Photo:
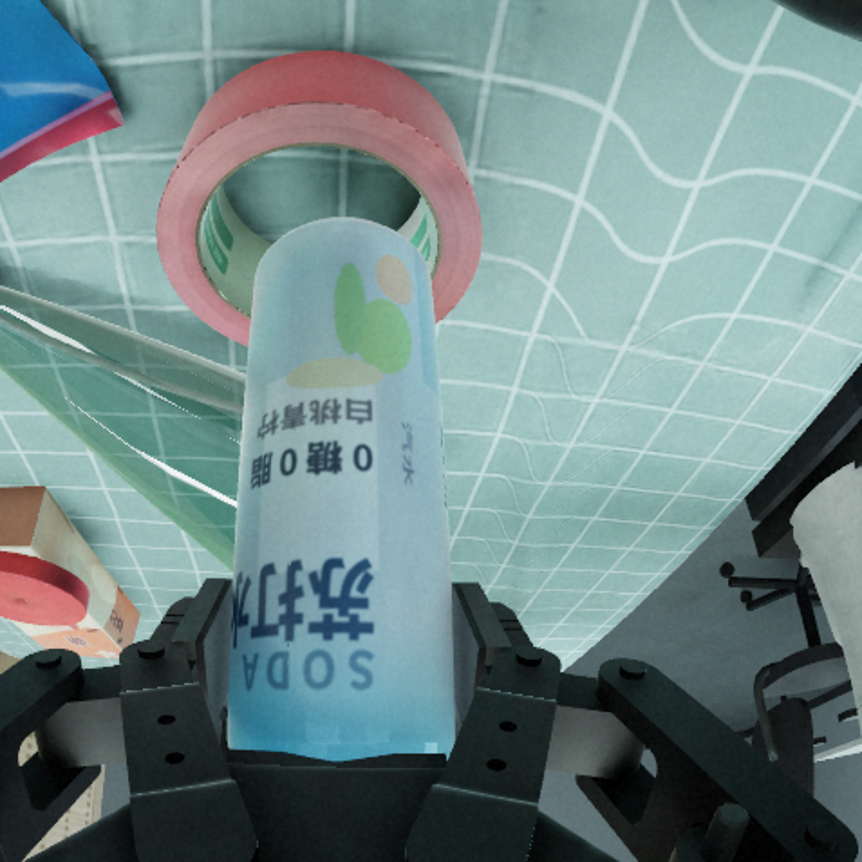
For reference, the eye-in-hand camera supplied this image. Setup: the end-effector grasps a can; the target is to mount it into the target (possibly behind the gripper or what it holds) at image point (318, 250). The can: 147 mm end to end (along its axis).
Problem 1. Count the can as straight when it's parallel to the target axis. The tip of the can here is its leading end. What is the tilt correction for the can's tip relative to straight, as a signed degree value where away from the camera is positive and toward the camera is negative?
+11°
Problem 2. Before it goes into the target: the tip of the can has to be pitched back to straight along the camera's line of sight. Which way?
Away from the lens
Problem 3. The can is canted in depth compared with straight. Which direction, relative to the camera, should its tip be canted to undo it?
Away from the camera
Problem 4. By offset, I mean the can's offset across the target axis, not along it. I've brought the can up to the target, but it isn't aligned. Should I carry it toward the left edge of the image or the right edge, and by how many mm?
The left edge, 7.7 mm
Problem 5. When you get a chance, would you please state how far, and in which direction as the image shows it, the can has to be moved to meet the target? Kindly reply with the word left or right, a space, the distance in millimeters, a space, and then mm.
left 7.7 mm
